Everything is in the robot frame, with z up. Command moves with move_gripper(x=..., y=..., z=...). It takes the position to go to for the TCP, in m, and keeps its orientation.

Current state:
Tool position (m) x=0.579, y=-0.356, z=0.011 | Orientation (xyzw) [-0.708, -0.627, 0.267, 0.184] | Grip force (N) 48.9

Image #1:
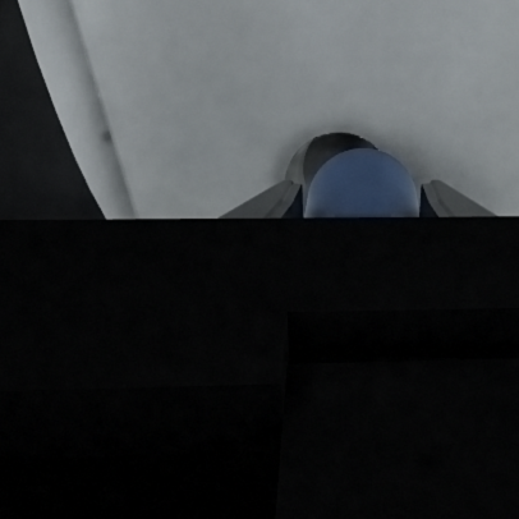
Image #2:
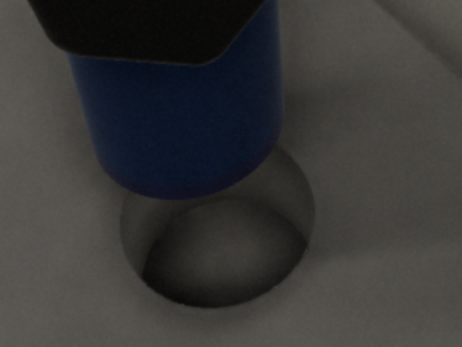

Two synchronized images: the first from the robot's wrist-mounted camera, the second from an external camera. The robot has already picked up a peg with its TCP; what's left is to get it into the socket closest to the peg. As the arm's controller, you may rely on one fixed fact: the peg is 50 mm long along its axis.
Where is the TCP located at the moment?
x=0.579, y=-0.356, z=0.011
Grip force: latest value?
48.9 N
